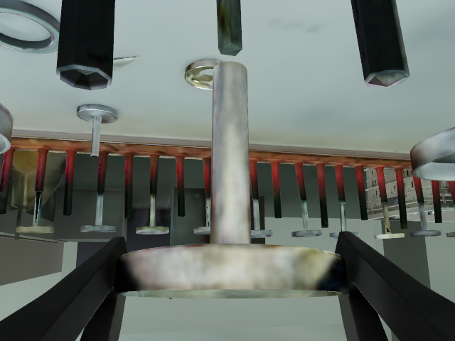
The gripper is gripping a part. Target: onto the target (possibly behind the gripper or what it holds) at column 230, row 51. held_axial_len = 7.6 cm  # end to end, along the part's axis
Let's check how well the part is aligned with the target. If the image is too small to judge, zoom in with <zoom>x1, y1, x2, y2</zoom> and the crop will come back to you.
<zoom>160, 30, 320, 190</zoom>
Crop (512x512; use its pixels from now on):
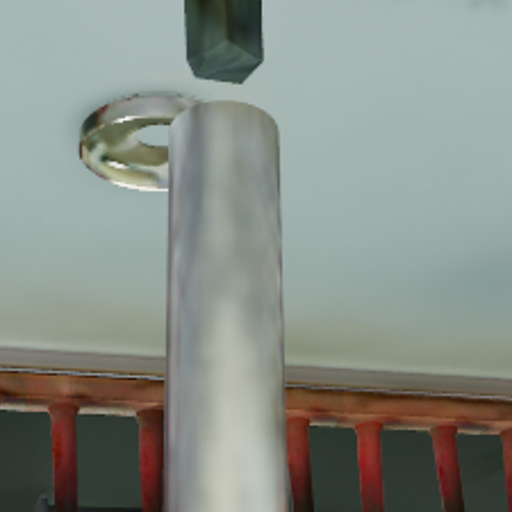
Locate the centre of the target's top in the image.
[224, 68]
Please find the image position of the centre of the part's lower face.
[223, 134]
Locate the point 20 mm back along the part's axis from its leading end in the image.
[224, 293]
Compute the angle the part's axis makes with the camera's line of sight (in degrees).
55
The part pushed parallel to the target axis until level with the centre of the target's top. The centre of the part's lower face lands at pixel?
[223, 58]
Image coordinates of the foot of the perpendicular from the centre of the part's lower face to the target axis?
[225, 143]
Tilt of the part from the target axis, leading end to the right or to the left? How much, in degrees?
0°
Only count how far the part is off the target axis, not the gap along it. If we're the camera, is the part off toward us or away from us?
toward us
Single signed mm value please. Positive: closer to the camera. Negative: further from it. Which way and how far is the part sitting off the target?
2
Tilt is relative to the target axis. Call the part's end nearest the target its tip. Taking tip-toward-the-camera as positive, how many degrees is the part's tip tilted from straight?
-8 degrees
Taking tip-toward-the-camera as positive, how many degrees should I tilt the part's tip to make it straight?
8 degrees
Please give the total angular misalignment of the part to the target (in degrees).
8
